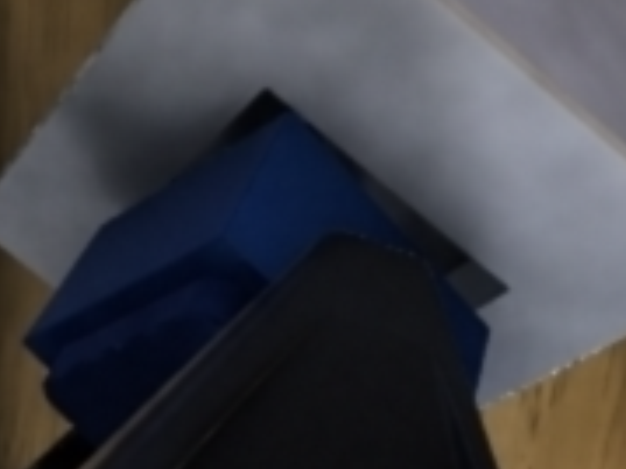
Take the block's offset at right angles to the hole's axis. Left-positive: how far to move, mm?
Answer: -0.6 mm
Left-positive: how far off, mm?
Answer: 0.6 mm
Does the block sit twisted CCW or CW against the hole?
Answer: It sits twisted 10.3° CW.
